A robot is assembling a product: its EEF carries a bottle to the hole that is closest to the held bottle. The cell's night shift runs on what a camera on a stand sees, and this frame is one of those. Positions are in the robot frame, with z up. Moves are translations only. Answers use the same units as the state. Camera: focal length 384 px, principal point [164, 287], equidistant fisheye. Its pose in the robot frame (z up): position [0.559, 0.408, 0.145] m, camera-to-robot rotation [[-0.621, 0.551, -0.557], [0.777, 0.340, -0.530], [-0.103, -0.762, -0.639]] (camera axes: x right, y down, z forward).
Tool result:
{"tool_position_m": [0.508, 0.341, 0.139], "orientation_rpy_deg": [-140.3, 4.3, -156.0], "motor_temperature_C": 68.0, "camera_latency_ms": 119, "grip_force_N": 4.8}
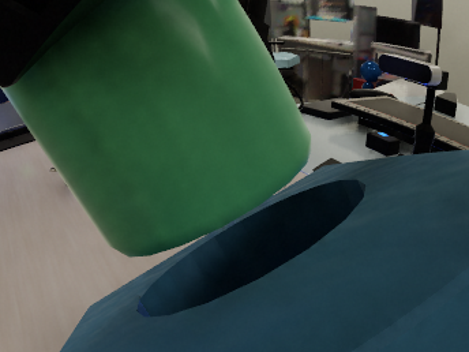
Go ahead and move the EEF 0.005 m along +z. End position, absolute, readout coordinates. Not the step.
[0.508, 0.341, 0.144]
